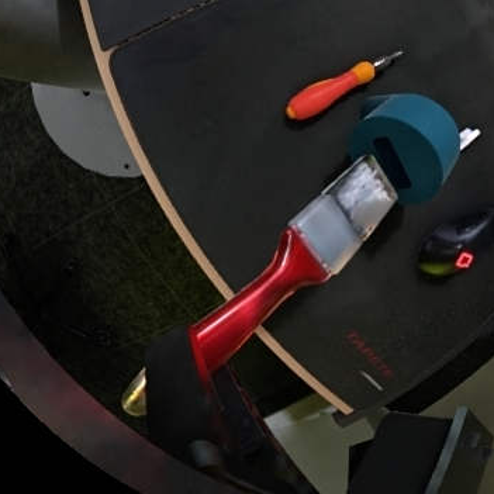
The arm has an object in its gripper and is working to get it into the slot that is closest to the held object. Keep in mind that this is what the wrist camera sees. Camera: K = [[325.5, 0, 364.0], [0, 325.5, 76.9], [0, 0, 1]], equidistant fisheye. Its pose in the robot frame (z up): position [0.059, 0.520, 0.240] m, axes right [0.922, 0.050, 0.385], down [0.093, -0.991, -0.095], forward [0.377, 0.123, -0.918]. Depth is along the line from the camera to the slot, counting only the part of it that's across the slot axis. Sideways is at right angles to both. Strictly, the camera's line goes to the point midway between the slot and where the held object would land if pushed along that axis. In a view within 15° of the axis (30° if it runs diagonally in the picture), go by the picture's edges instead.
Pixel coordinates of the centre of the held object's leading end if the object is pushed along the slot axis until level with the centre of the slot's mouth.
(385, 171)
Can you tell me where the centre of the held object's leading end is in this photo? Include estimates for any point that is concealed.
(381, 176)
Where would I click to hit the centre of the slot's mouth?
(392, 164)
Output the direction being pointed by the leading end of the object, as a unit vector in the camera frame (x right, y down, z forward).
[0.52, -0.32, 0.79]
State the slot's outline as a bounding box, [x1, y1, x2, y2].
[371, 135, 413, 189]
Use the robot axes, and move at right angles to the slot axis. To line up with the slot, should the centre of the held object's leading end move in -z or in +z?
+z
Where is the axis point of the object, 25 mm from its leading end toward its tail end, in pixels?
(361, 198)
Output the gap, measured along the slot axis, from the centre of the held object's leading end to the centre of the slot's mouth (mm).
6
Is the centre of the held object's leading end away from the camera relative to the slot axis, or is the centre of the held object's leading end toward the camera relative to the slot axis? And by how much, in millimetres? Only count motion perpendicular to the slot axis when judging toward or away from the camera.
10 mm away
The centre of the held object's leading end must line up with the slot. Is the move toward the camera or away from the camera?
toward
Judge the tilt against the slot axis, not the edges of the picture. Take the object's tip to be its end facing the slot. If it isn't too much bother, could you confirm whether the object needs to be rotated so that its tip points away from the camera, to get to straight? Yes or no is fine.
No
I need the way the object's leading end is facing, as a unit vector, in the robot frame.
[0.75, 0.44, -0.49]
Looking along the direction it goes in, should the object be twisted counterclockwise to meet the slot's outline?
No.
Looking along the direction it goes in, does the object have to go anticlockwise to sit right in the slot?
No
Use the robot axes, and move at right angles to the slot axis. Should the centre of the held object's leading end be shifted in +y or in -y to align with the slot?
+y
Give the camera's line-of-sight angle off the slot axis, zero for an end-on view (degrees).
46
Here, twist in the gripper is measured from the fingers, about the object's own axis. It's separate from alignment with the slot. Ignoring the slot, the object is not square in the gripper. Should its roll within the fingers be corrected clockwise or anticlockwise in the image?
Clockwise
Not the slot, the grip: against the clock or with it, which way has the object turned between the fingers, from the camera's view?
against
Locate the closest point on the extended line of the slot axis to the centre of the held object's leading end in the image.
(388, 168)
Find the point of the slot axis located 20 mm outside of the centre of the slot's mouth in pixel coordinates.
(377, 181)
